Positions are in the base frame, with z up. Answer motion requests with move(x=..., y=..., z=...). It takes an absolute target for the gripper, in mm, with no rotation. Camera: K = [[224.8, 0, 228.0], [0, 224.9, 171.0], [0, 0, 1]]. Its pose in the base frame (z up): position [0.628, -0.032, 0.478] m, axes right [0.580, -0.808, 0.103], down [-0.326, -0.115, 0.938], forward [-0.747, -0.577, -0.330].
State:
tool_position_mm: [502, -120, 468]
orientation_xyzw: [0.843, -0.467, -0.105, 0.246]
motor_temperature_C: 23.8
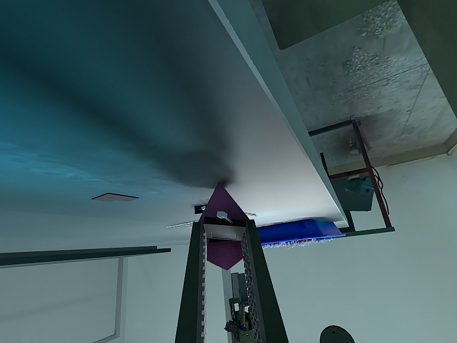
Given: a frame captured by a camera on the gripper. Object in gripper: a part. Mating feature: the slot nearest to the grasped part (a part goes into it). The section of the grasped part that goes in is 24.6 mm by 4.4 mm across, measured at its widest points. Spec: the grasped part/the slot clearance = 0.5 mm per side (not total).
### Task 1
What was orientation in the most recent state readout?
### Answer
[0.843, -0.467, -0.105, 0.246]
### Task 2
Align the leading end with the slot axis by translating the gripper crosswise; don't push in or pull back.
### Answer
move(x=502, y=-120, z=468)
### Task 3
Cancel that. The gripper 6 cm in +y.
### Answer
move(x=502, y=-60, z=468)
